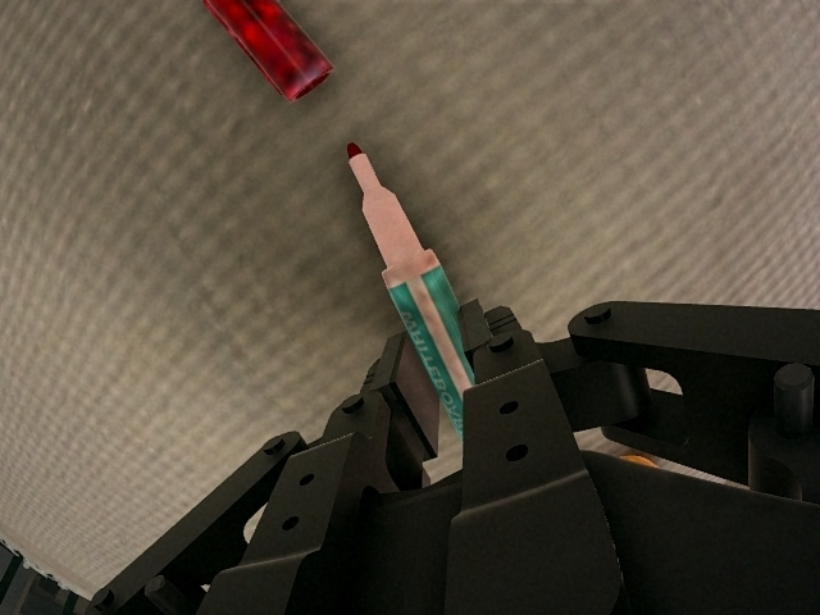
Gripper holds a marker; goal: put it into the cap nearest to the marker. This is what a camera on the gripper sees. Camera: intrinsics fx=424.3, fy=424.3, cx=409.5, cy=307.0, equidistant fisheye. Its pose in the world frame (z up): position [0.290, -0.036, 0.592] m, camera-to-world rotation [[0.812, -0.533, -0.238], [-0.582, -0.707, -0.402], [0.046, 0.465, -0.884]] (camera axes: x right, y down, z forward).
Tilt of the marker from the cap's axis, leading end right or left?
Right

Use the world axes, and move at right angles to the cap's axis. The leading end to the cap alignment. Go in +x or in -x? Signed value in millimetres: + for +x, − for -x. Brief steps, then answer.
Move right ≈ 1.9 mm, along [0.99, 0.00, -0.12]
Move away from the camera ≈ -3.2 mm, along [-0.12, 0.00, -0.99]
x: 1.9 × 0.99 + -3.2 × -0.12 = 2.3 mm
Answer: 2.3

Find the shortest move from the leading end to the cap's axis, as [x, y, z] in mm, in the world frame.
[2.3, 0.0, 3.0]

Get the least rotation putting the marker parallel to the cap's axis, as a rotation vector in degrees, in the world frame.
[19, 0, 9]

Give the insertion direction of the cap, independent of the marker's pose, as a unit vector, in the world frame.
[0.00, 1.00, 0.00]

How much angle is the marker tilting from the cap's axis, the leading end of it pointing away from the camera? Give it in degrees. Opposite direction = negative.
18

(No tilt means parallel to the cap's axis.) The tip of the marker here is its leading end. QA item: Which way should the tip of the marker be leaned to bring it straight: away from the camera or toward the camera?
The tip should be leaned 18° toward the camera.

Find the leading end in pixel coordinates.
(350, 143)

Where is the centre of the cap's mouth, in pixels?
(312, 85)

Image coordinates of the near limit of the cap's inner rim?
(310, 83)

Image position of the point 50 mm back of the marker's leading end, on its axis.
(426, 302)

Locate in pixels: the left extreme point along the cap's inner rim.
(295, 99)

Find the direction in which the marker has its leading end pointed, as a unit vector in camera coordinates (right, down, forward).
[-0.43, -0.90, -0.12]

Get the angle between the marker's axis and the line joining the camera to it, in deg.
74°

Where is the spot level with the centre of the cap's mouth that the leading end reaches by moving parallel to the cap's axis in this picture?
(308, 91)
